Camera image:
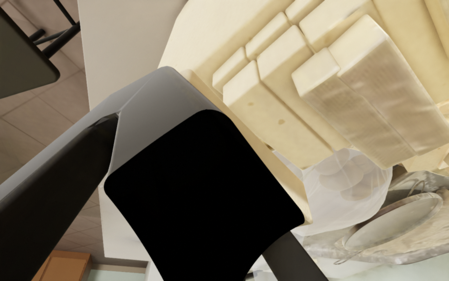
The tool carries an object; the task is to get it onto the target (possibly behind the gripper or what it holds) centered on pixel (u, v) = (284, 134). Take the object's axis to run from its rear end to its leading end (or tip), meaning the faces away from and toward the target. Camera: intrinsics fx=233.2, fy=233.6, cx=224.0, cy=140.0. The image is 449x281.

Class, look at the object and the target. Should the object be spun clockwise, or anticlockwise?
anticlockwise
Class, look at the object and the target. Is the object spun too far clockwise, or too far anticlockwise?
clockwise
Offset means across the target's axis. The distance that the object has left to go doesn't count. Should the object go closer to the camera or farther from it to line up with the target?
Farther
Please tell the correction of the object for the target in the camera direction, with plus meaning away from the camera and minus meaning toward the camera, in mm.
+19 mm
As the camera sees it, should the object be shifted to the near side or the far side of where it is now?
the far side
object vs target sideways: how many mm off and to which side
17 mm, left
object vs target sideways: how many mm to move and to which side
17 mm, right
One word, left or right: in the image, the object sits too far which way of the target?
left
